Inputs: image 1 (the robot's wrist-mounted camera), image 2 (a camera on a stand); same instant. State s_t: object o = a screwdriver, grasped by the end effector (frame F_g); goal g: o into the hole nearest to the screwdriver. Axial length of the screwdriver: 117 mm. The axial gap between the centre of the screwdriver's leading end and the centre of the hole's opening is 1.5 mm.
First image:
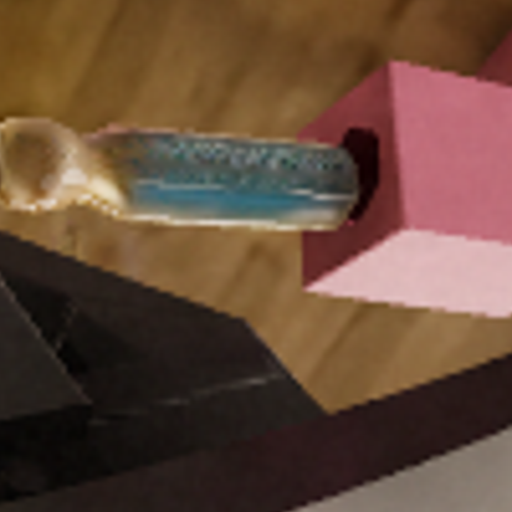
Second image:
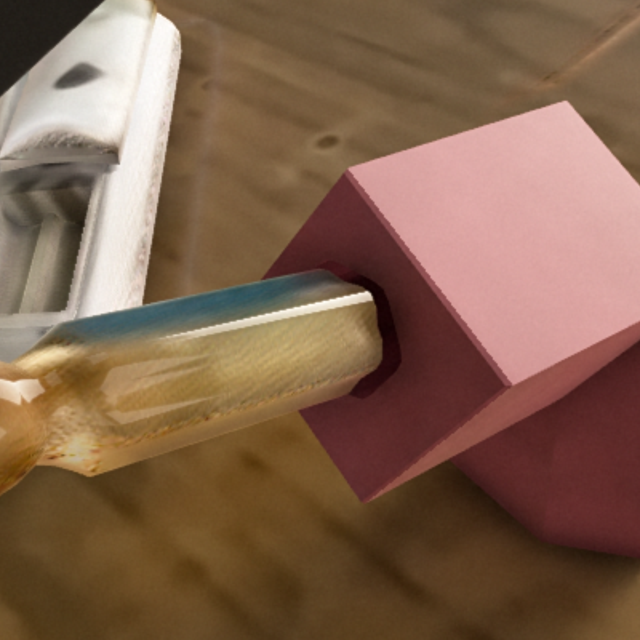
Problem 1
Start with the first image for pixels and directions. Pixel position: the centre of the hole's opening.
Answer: (352, 175)

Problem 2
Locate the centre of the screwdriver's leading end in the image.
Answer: (343, 187)

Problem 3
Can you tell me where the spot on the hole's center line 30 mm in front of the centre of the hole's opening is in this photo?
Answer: (172, 139)

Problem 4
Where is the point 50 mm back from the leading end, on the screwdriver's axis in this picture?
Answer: (36, 165)

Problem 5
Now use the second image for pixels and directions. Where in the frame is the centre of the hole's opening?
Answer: (344, 330)

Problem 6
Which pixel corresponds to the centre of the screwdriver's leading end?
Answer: (347, 328)

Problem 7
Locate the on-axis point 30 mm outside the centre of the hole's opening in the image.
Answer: (131, 418)

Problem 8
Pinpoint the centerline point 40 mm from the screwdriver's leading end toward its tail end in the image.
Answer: (56, 405)

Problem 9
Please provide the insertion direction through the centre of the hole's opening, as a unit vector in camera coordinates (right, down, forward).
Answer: [0.80, -0.32, 0.51]

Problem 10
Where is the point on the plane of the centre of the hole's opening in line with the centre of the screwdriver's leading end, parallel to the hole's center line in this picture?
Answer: (357, 324)

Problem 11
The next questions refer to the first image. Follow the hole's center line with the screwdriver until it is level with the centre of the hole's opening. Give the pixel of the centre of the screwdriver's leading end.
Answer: (351, 189)

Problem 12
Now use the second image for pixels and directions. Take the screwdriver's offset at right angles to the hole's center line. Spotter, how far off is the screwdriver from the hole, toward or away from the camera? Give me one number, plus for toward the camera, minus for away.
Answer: +2 mm

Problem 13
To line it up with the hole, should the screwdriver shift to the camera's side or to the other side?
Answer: the other side

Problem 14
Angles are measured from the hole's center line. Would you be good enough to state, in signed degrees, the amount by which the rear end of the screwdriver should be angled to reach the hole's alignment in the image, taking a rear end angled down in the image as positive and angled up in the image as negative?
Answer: +5°

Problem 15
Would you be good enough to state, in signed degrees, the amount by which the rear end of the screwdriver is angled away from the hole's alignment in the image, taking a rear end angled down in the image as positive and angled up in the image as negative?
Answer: -5°

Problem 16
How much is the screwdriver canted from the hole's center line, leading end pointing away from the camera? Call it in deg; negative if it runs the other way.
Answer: 7

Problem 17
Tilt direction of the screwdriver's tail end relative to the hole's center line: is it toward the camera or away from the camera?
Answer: toward

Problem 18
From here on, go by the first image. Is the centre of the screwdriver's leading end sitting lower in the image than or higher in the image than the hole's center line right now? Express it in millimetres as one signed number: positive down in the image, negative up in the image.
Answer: 2

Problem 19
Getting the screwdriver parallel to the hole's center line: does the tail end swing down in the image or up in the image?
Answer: up

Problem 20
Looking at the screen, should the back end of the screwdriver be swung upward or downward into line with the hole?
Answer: upward
